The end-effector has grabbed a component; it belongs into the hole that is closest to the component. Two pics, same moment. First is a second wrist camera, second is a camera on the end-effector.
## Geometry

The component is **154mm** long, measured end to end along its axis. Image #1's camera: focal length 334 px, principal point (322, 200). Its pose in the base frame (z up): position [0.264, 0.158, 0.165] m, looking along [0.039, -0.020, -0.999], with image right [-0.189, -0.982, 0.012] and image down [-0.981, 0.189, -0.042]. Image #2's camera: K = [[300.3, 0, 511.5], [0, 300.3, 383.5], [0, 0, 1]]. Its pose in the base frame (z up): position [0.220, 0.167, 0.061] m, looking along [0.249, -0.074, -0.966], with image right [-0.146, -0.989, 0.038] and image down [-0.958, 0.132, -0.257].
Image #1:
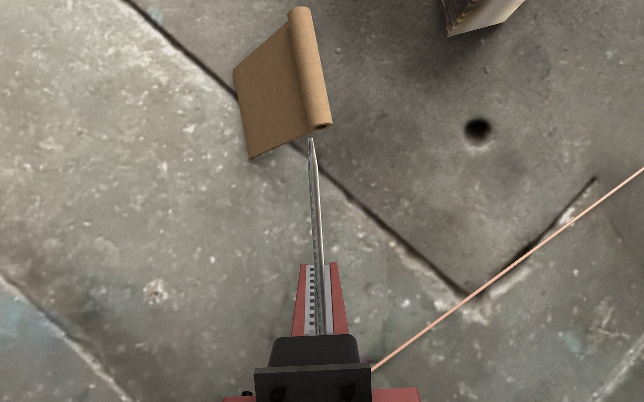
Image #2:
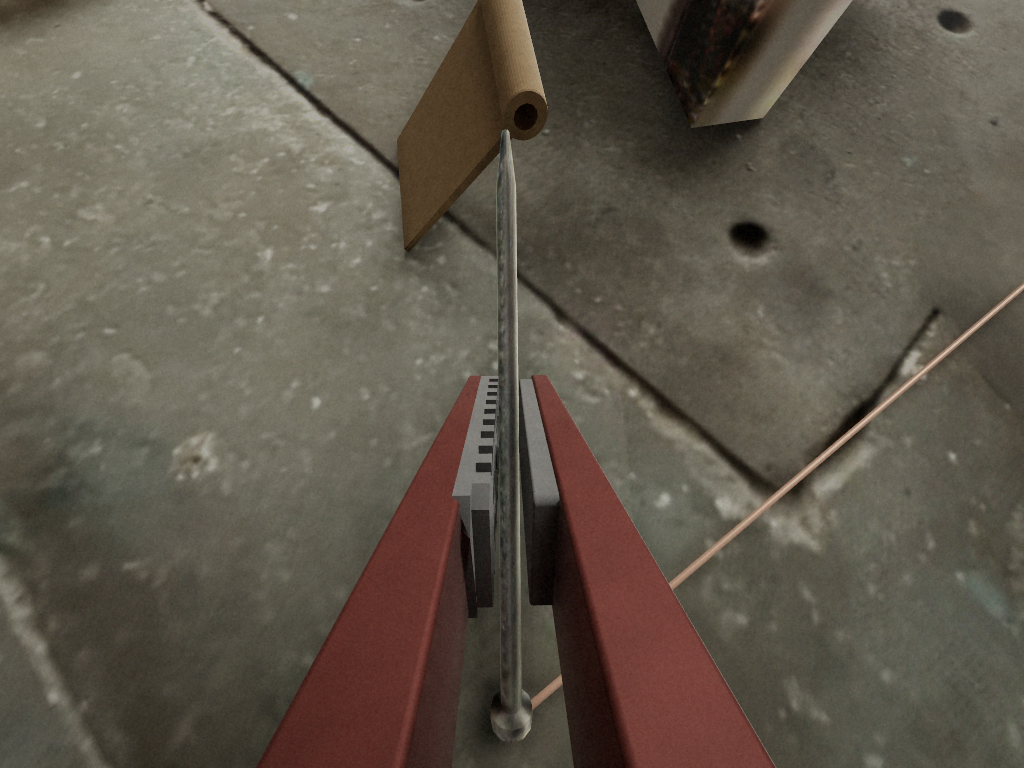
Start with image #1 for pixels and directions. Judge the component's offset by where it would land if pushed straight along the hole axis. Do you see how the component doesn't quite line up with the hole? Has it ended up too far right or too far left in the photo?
It's ended up too far left.

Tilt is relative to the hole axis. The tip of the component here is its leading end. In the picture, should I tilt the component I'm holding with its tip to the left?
Yes

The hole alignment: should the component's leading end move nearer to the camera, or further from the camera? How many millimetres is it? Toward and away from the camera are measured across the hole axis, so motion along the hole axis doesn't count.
Nearer, 0.1 mm

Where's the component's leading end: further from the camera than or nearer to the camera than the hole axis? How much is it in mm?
Further, 0.1 mm

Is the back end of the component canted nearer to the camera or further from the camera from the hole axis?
Further
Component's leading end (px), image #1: (310, 138)
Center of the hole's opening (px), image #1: (321, 127)
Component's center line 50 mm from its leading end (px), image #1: (317, 234)
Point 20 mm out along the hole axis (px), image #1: (328, 166)
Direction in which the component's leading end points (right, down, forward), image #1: [-0.06, -0.97, -0.22]
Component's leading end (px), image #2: (505, 132)
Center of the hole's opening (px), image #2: (525, 117)
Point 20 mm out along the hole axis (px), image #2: (538, 177)
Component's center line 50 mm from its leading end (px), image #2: (507, 325)
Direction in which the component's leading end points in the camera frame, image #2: [-0.01, -1.00, -0.01]
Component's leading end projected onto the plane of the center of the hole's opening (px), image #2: (503, 120)
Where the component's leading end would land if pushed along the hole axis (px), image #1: (309, 129)

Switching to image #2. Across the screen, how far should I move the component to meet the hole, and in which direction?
5.9 mm to the right
